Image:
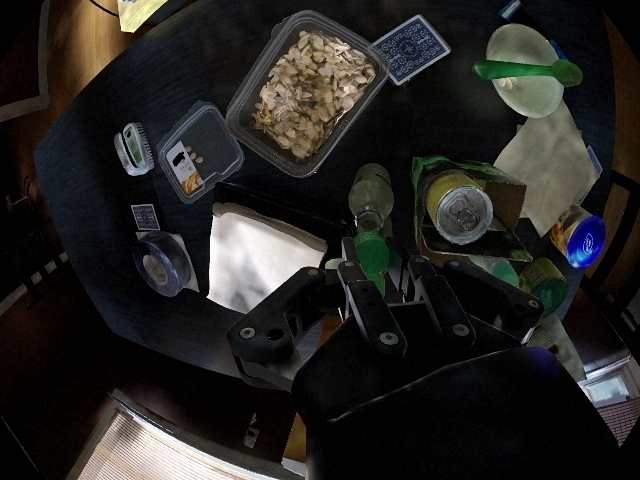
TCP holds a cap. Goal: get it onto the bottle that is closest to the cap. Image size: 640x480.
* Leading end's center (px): [366, 248]
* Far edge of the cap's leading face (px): [365, 265]
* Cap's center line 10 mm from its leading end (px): [369, 253]
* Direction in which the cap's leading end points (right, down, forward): [-0.01, -0.31, 0.95]
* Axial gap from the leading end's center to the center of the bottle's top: 31 mm
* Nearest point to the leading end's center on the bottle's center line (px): [366, 248]
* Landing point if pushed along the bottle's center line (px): [368, 229]

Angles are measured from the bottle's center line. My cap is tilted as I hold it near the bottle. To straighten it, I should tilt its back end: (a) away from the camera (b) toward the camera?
a

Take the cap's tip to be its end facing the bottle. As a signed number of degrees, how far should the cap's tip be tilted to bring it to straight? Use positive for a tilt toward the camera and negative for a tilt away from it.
+11°

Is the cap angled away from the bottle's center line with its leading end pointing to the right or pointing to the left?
Left

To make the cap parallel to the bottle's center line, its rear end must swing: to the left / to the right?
Left
